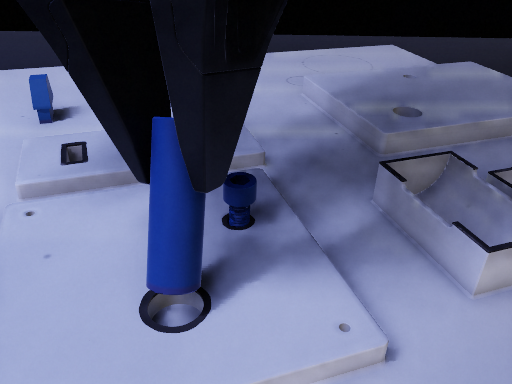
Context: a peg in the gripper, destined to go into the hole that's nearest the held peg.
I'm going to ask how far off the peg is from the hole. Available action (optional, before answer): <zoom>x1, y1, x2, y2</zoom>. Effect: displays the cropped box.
<zoom>40, 80, 310, 350</zoom>
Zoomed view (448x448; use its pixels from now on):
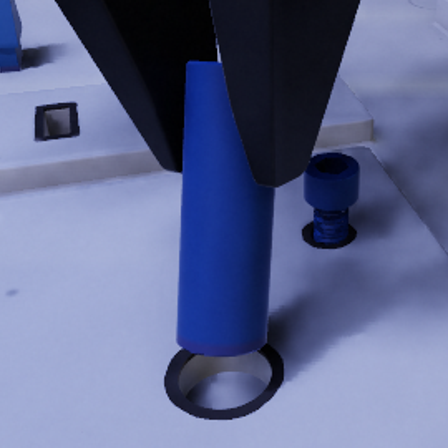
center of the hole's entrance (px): [225, 373]
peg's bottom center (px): [221, 342]
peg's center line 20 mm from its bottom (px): [226, 232]
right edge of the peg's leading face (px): [266, 341]
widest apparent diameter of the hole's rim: 94 px
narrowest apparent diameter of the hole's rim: 67 px
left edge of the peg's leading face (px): [175, 342]
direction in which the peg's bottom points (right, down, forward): [-0.06, 0.99, 0.13]

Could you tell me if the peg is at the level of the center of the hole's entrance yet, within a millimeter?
no
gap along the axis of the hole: 8.0 mm
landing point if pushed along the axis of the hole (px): [224, 374]

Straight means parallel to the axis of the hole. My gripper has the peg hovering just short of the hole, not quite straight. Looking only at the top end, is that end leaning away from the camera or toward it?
Away from the camera.

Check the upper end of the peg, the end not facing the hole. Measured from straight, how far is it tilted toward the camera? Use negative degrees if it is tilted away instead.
-23°

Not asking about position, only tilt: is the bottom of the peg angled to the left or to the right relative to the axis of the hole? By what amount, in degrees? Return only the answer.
left, 7 degrees
